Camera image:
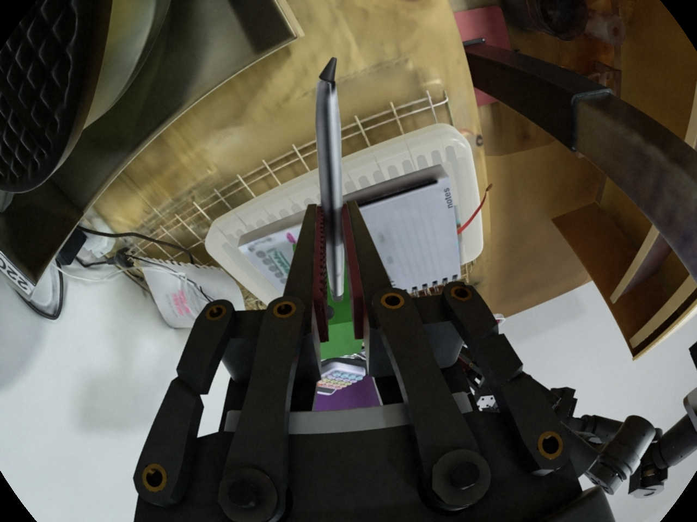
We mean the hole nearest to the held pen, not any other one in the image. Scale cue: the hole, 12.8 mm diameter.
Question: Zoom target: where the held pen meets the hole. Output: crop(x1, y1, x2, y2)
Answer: crop(290, 240, 400, 350)
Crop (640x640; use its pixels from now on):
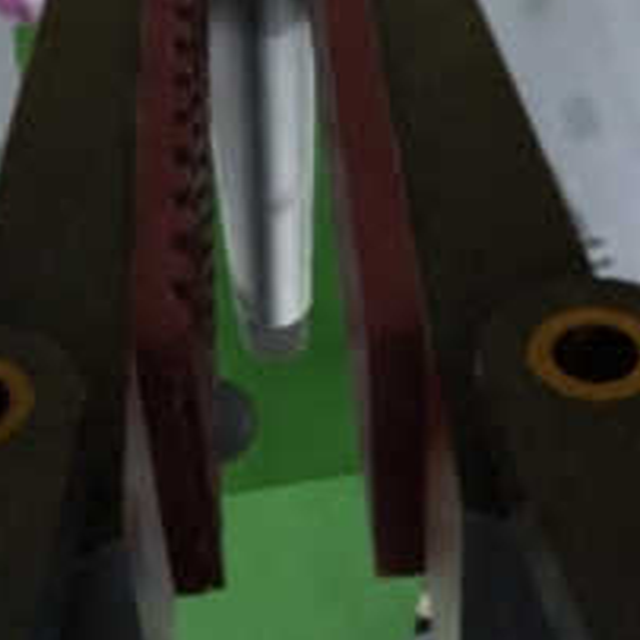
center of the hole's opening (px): (200, 420)
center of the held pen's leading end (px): (275, 338)
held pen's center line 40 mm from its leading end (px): (259, 90)
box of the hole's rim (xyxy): [150, 379, 251, 463]
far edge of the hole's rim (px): (201, 379)
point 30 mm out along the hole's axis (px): (196, 281)
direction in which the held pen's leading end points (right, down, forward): [0.01, 0.71, 0.71]
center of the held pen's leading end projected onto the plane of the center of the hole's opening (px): (271, 446)
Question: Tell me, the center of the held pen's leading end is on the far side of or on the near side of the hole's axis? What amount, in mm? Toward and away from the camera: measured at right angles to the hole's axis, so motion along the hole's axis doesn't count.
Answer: near side, 3.9 mm
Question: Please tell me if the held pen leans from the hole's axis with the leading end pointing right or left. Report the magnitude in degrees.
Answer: right, 3.5°
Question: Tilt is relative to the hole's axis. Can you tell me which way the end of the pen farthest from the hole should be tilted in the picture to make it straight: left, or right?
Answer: Right
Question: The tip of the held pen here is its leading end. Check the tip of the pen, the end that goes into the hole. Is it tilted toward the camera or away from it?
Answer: Toward the camera
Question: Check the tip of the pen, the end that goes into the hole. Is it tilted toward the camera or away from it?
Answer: Toward the camera
